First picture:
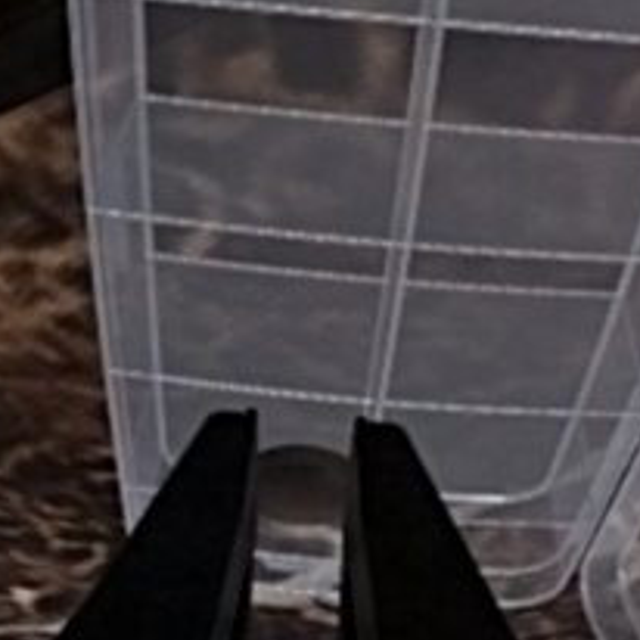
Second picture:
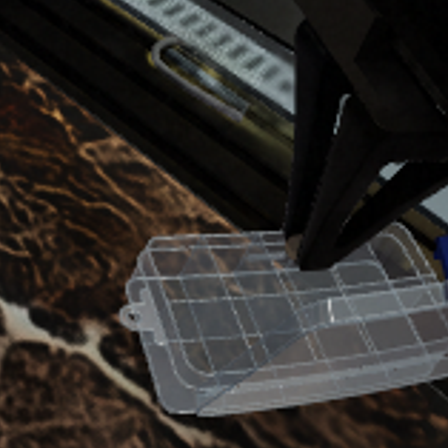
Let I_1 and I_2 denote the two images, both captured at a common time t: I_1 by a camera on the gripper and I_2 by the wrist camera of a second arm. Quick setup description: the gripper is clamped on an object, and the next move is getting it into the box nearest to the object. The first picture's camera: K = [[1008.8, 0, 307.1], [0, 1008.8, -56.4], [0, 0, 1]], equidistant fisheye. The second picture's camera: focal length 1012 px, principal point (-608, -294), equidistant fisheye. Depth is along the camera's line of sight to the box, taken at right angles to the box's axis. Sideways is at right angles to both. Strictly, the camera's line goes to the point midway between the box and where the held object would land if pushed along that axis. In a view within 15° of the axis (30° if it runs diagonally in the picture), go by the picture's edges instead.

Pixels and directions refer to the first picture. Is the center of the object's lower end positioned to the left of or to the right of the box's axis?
Right
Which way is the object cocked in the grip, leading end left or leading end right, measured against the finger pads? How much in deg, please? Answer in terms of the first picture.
1.7 deg right
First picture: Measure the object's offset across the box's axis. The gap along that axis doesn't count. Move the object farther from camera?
No
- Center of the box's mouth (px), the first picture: (244, 316)
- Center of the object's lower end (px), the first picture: (303, 467)
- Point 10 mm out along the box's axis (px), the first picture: (230, 389)
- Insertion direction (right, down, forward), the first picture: [0.09, -0.43, 0.90]
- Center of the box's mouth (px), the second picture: (298, 260)
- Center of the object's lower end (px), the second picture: (297, 253)
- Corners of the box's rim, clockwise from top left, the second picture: (258, 233), (308, 230), (338, 287), (287, 292)
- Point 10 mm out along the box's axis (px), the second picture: (311, 238)
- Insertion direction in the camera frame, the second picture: [-0.02, 0.96, 0.28]
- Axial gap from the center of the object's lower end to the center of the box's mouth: 11 mm
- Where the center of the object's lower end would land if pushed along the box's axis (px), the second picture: (282, 277)
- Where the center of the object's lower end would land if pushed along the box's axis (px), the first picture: (313, 388)
